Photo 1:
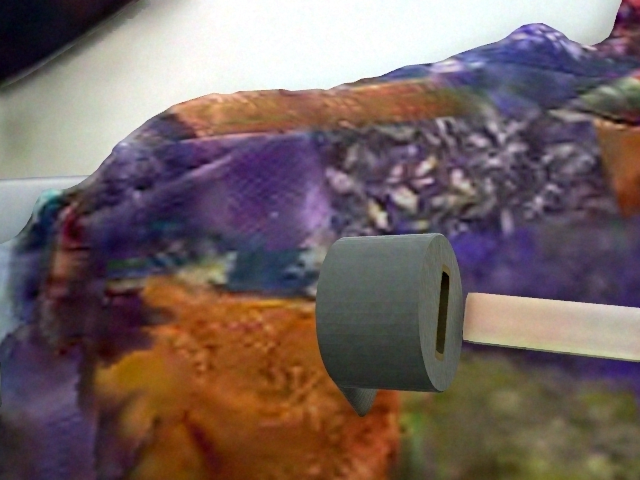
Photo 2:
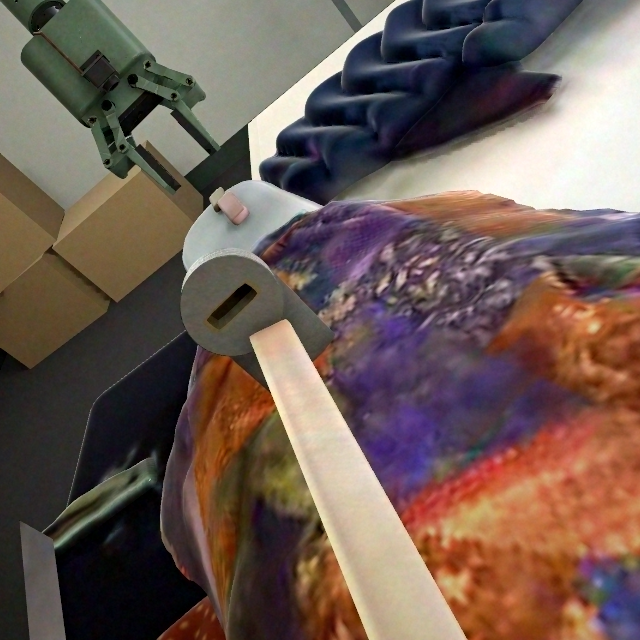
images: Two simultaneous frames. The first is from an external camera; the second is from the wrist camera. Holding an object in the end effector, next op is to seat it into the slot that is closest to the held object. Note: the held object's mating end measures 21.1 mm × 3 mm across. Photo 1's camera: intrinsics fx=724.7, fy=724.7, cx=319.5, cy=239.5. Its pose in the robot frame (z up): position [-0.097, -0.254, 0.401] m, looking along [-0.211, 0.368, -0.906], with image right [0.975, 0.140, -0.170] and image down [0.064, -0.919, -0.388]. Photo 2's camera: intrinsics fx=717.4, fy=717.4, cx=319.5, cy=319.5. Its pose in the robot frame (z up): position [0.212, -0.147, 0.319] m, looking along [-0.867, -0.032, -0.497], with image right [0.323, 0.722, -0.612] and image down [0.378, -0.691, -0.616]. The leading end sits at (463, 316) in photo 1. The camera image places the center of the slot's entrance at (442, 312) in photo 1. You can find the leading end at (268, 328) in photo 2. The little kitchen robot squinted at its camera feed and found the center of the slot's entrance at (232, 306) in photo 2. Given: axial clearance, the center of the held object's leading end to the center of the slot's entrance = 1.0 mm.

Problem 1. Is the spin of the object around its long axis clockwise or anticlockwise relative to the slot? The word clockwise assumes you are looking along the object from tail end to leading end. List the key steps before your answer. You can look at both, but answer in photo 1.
Across its leading end, its midline runs from (459, 340) to (467, 293)
Matched to the slot, that would run from (459, 344) to (466, 288)
So it's rolled about 20° clockwise
So: Clockwise
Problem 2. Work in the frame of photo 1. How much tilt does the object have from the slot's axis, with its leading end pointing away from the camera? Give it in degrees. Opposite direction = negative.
-9
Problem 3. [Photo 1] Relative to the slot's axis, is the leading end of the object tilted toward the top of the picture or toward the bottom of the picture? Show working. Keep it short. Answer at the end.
Leading end at (463, 316)
30 mm back along its center line: (554, 325)
If it were straight, that would be at (554, 316)
The difference has a component of 8.9 px toward the bottom of the picture
At about 3.07 px/mm, that's 8.9 / 3.07 = 2.9 mm
Its tail end leans asin(2.9 / 30) = 6° that way, so its leading end points toward the top of the picture
So: Up
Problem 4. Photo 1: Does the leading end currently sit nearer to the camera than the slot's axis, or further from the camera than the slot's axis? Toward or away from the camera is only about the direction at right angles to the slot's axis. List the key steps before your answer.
Leading end at (463, 316), slot at (442, 312)
Gap along the axis ≈ 1.0 mm
Pushed straight in, it lands at (460, 316)
Its miss has a component of 17.4 px further from the camera
Scale that way ≈ 0.83 px/mm
Offset = 17.4 / 0.83 = 21.0 mm
So: Further
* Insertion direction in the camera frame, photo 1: [-0.90, 0.04, 0.44]
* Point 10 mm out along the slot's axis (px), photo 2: (232, 310)
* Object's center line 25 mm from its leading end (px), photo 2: (278, 348)
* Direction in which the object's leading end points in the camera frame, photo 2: [-0.24, -0.36, 0.90]
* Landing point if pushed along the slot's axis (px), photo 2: (268, 328)
